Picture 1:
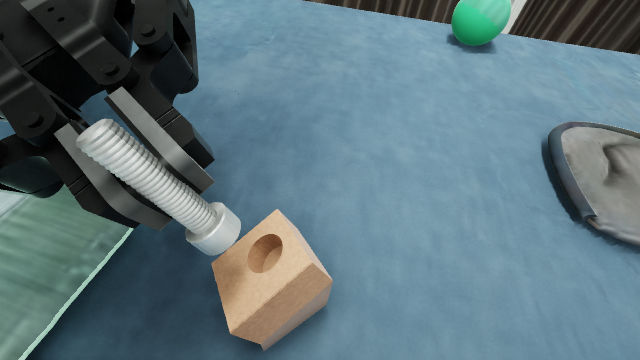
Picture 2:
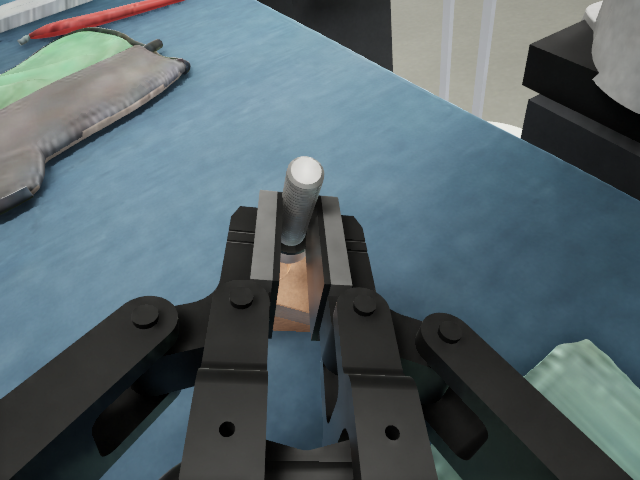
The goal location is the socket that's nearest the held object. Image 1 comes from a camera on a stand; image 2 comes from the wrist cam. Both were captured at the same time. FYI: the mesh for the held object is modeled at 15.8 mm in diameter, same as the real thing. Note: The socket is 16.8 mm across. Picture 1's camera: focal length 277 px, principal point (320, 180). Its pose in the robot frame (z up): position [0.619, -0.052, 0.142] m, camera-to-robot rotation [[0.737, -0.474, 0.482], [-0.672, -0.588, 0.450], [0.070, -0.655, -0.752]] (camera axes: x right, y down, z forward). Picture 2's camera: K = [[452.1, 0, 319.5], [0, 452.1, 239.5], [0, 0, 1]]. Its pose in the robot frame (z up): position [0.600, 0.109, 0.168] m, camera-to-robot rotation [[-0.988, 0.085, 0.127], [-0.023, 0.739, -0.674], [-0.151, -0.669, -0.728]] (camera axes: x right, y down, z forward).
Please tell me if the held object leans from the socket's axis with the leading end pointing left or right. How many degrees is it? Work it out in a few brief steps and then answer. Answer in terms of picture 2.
Leading end at (287, 243)
30 mm back along its center line: (297, 205)
If it were straight, that would be at (303, 206)
The difference has a component of 5.8 px left
At about 3.44 px/mm, that's 5.8 / 3.44 = 1.7 mm
Its tail end leans asin(1.7 / 30) = 3° that way, so its leading end points right
Answer: Right, 3°

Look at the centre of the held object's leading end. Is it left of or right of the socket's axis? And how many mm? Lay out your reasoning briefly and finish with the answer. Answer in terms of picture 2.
Leading end at (287, 243), socket at (270, 260)
Gap along the axis ≈ 20.8 mm
Pushed straight in, it lands at (279, 262)
Its miss has a component of 9.8 px right
Scale that way ≈ 2.55 px/mm
Offset = 9.8 / 2.55 = 3.8 mm
Answer: Right, 3.8 mm

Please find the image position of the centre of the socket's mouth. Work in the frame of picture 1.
(264, 252)

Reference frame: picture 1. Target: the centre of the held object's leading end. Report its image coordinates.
(223, 235)

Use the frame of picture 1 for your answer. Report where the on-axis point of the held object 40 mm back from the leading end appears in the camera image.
(126, 157)

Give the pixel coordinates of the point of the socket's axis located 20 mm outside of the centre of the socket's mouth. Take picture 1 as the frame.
(233, 229)

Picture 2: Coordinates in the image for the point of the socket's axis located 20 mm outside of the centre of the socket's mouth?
(276, 242)

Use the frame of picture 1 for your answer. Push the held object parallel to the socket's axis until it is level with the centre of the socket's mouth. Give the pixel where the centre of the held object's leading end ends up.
(257, 259)

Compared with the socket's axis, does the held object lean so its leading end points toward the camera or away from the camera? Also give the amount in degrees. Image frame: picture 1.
Away, 1°
